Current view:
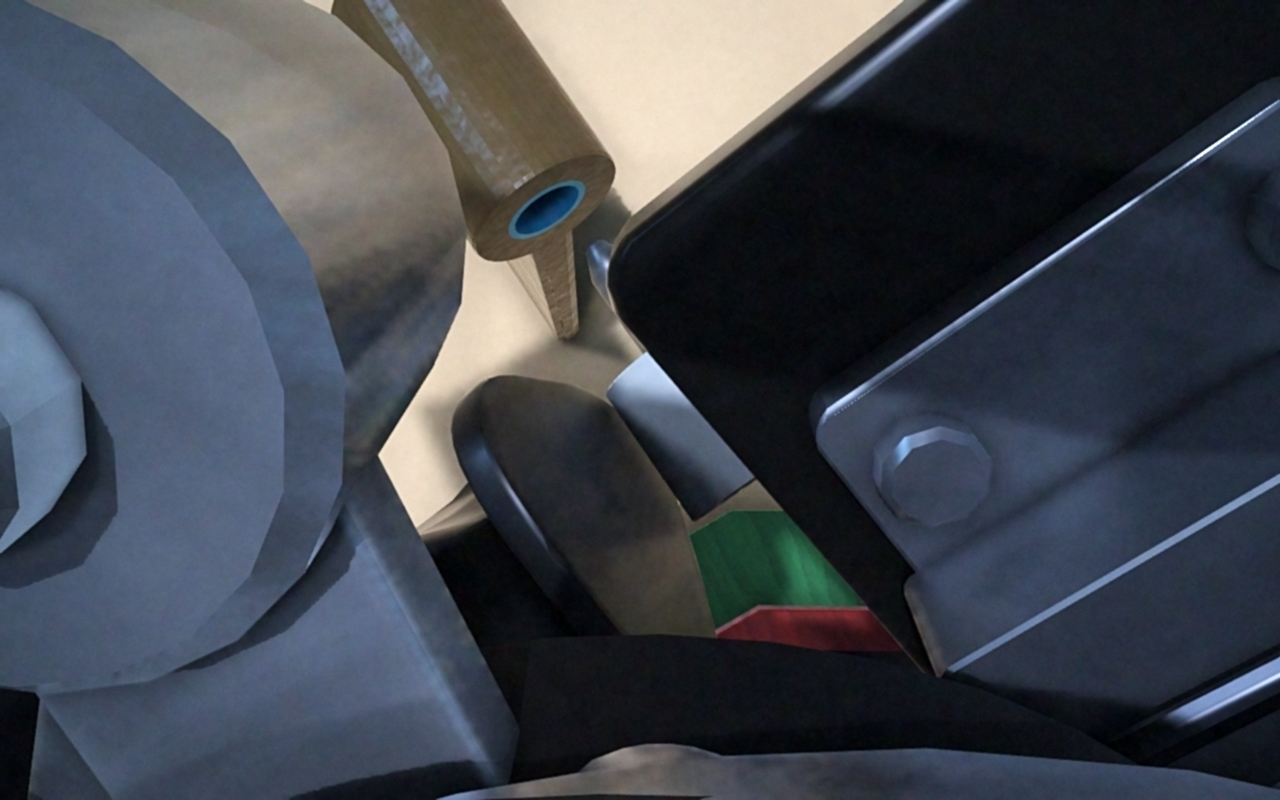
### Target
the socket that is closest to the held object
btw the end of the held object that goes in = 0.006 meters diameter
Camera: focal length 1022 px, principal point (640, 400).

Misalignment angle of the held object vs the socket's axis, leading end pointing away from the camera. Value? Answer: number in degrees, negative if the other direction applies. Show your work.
If it were straight, the held object would be seen about 70° from end-on
It's seen about 74° from end-on
Its back end leans 74 - 70 = 4° further from the camera, so its leading end points nearer to the camera
So: -4
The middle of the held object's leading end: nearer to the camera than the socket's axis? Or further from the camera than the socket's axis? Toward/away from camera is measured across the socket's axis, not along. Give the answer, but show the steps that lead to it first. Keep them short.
Leading end at (593, 244), socket at (547, 210)
Gap along the axis ≈ 6.2 mm
Pushed straight in, it lands at (569, 208)
Its miss has a component of 11.0 px further from the camera
Scale that way ≈ 3.0 px/mm
Offset = 11.0 / 3.0 = 3.7 mm
So: Further
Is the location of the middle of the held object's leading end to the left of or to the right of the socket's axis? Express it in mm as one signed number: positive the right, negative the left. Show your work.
Leading end at (593, 244), socket at (547, 210)
Gap along the axis ≈ 6.2 mm
Pushed straight in, it lands at (569, 208)
Its miss has a component of 19.1 px to the right
Scale that way ≈ 7.61 px/mm
Offset = 19.1 / 7.61 = 2.5 mm
So: 2.5
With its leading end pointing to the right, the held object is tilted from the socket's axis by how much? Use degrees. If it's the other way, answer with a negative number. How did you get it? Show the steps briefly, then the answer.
Leading end at (593, 244)
10 mm back along its center line: (636, 305)
If it were straight, that would be at (634, 305)
The difference has a component of 1.1 px to the right
At about 7.68 px/mm, that's 1.1 / 7.68 = 0.1 mm
Its back end leans asin(0.1 / 10) = 1° that way, so its leading end points to the left
So: -1
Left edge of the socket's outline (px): (516, 231)
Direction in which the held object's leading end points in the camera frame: [-0.56, -0.81, 0.14]
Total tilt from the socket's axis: 4°
